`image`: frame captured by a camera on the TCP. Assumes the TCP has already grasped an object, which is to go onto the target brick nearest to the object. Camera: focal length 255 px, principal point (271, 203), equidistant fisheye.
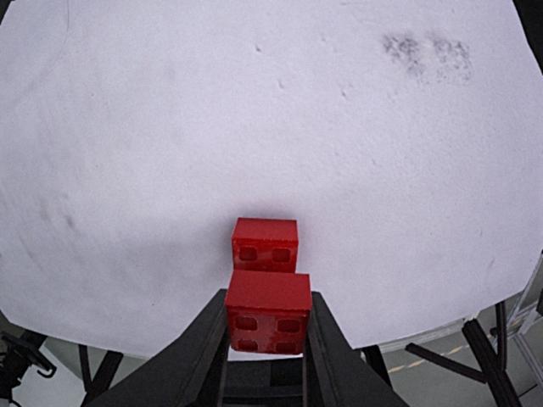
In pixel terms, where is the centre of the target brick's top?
(264, 267)
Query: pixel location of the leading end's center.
(270, 297)
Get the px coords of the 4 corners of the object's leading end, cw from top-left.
(232, 269), (309, 273), (302, 320), (237, 316)
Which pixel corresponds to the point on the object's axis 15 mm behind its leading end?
(268, 324)
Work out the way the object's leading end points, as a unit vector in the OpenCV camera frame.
[0.06, -0.45, 0.89]
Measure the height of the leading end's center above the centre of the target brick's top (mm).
16.5
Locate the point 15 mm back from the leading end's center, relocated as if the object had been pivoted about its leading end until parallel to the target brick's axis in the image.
(268, 324)
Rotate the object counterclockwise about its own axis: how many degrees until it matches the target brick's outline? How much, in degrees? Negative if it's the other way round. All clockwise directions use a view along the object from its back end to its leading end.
0
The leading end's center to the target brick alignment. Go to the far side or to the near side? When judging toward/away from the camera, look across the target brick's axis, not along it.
near side
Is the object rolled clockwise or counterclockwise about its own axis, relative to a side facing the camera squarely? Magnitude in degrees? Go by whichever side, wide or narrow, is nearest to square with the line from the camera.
2 degrees counterclockwise
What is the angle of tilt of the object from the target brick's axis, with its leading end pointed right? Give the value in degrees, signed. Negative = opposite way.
+1
